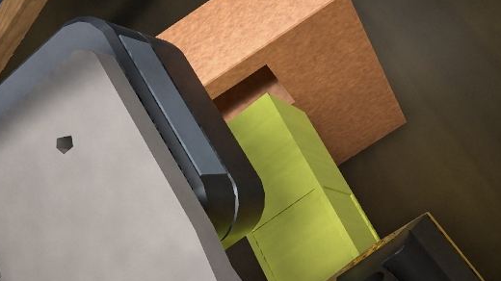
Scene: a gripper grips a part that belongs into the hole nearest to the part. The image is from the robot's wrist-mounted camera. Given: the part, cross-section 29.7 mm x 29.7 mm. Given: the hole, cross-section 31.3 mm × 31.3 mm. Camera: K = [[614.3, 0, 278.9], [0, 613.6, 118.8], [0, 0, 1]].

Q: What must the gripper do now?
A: Tilt the part's tail end 8° nearer to the camera, pivoting on its leading end. Roll it 11° clockwise, as seen from its tail end. Shift the part 1.6 mm to the right and 13.3 mm further from the camera. Then guide it straight in.
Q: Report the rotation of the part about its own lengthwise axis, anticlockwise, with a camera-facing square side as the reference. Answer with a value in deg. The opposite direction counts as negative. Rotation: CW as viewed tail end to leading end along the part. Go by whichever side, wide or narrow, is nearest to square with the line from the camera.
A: 19
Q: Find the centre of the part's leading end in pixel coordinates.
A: (254, 127)
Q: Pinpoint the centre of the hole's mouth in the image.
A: (248, 105)
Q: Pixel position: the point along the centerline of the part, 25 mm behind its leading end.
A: (286, 185)
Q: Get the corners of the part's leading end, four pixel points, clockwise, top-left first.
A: (200, 143), (267, 92), (304, 112), (244, 157)
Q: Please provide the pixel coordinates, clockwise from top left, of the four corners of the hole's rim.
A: (196, 110), (266, 64), (295, 101), (232, 142)
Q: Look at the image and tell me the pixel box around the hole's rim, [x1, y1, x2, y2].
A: [196, 64, 295, 142]
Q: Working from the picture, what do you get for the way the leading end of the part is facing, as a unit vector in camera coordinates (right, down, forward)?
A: [-0.45, -0.79, 0.43]
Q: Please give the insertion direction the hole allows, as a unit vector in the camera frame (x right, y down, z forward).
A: [-0.41, -0.73, 0.54]
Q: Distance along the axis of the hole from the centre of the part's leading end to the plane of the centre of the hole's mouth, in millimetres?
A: 19.1 mm
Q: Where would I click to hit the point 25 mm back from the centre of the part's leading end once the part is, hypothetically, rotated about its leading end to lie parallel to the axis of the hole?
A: (284, 181)
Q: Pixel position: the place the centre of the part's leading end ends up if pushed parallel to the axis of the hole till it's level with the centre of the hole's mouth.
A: (234, 89)
